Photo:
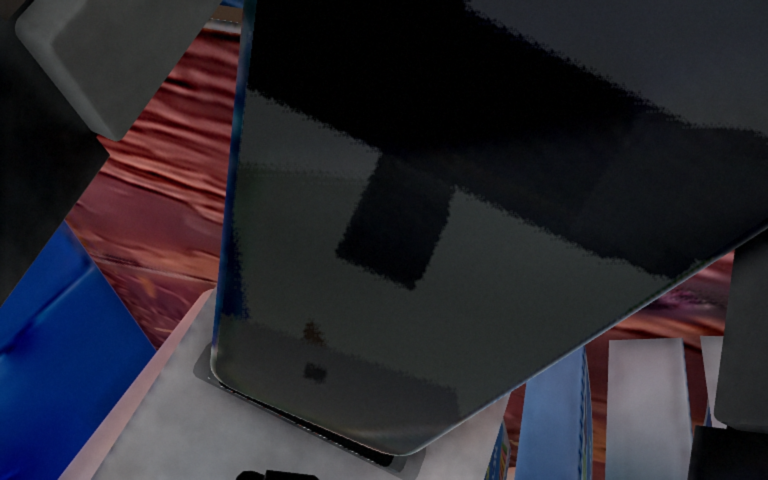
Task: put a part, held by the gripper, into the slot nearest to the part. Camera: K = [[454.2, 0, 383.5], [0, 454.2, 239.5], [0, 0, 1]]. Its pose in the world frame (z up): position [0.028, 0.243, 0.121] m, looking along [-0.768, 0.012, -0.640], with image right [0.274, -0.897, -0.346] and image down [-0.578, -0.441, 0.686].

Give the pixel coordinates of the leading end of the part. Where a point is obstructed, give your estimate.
[311, 410]
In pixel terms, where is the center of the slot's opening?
[310, 410]
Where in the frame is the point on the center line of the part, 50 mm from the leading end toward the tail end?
[365, 325]
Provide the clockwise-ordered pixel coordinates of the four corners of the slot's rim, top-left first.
[223, 346], [414, 441], [400, 475], [204, 378]
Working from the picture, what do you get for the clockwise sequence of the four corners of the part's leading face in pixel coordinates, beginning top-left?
[234, 362], [395, 431], [389, 458], [220, 386]
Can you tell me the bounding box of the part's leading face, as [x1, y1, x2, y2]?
[220, 362, 395, 458]
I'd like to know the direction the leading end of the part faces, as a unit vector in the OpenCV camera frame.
[-0.36, 0.64, 0.68]
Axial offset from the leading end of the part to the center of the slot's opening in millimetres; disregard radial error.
Can't tell exactly when looking along the axis: probably 2 to 18 mm. A side view would settle it.
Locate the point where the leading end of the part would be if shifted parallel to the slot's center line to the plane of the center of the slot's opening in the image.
[310, 410]
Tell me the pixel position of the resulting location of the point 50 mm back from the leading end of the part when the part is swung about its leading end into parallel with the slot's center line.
[316, 404]
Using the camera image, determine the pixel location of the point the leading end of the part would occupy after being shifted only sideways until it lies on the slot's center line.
[311, 409]
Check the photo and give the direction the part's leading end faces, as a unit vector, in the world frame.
[-0.99, 0.04, 0.13]
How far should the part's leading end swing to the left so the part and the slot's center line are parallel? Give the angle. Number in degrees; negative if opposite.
-12
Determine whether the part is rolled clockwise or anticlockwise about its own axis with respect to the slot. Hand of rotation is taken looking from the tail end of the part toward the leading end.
anticlockwise
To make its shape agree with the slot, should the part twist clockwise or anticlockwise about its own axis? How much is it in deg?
clockwise, 4°
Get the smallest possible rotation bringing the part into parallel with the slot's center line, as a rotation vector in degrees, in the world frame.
[-1, -23, 2]
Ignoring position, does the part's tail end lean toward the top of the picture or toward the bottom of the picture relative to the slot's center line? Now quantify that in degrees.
up, 20°
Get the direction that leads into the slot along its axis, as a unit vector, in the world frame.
[-0.96, 0.00, -0.28]
